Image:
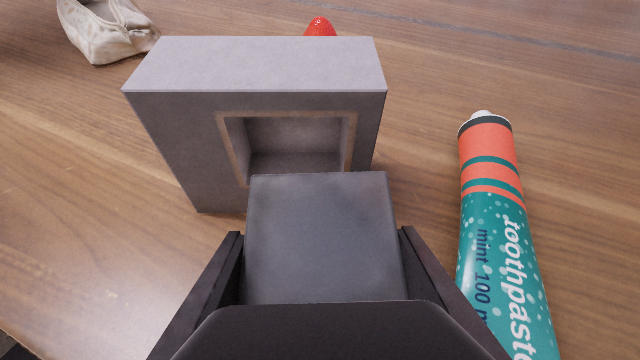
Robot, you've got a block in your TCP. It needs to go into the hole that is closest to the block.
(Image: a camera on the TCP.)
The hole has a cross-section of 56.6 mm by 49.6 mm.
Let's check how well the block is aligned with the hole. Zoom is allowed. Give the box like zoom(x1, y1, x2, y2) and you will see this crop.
zoom(160, 70, 450, 360)
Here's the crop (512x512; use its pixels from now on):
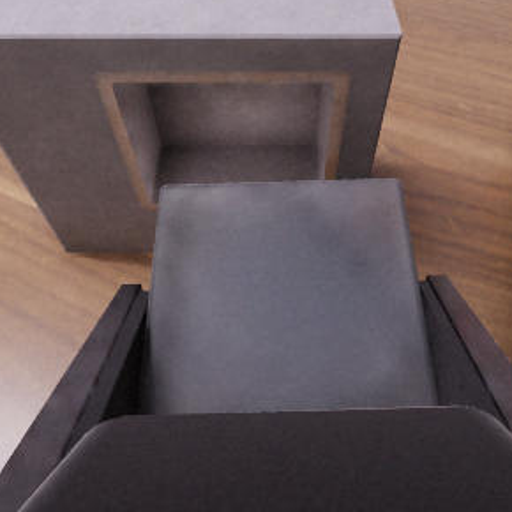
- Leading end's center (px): (281, 224)
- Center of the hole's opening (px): (230, 150)
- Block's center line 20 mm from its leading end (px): (284, 297)
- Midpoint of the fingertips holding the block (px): (285, 328)
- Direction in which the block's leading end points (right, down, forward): [-0.03, -0.87, 0.49]
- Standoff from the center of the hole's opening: 24 mm
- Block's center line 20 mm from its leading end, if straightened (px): (283, 292)
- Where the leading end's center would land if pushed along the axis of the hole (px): (280, 159)
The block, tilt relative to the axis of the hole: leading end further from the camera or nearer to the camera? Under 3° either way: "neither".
Nearer
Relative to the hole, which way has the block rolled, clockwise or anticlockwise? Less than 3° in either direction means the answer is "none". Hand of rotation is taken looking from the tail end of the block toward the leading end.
none
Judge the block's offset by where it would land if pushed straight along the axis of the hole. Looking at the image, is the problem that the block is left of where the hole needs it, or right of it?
It's right of it.
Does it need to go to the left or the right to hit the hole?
left
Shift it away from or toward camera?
Toward
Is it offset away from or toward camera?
Away
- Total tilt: 10.0°
